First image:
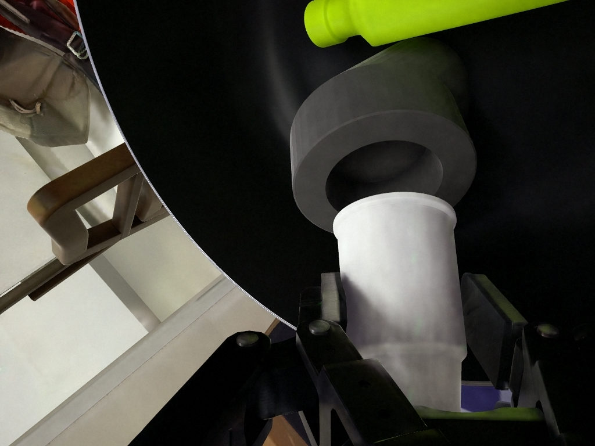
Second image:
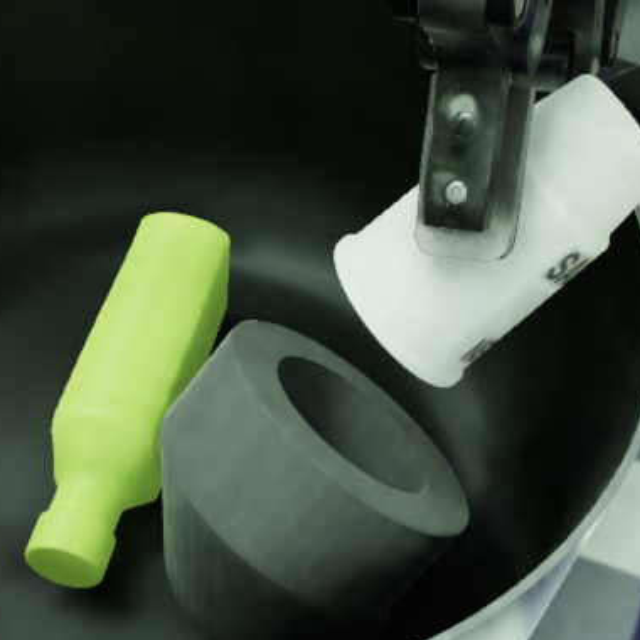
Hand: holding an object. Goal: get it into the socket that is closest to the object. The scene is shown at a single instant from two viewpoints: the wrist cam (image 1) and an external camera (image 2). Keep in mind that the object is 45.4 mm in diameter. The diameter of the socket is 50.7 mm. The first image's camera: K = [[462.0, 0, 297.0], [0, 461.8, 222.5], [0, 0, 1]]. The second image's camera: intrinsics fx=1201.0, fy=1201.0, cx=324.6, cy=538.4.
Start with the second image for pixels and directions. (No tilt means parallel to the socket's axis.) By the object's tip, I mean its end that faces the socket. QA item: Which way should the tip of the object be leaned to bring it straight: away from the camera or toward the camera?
The tip should be leaned 6° toward the camera.
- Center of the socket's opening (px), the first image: [383, 184]
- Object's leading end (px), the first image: [393, 222]
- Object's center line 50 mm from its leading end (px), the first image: [405, 357]
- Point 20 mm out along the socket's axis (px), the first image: [391, 220]
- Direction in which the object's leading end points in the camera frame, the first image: [0.01, -0.88, 0.47]
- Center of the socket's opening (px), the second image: [355, 423]
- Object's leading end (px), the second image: [396, 313]
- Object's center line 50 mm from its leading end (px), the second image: [557, 180]
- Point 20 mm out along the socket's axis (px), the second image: [404, 366]
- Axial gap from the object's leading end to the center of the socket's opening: 0.029 m
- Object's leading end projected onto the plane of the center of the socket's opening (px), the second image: [325, 398]
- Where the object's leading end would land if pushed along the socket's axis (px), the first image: [380, 168]
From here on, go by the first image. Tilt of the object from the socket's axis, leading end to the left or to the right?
Right
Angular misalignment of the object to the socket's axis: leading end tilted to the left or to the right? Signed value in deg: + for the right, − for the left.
6
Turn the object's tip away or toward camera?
away
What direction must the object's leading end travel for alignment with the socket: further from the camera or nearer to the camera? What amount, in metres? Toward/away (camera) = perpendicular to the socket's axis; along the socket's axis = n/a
Further, 0.010 m
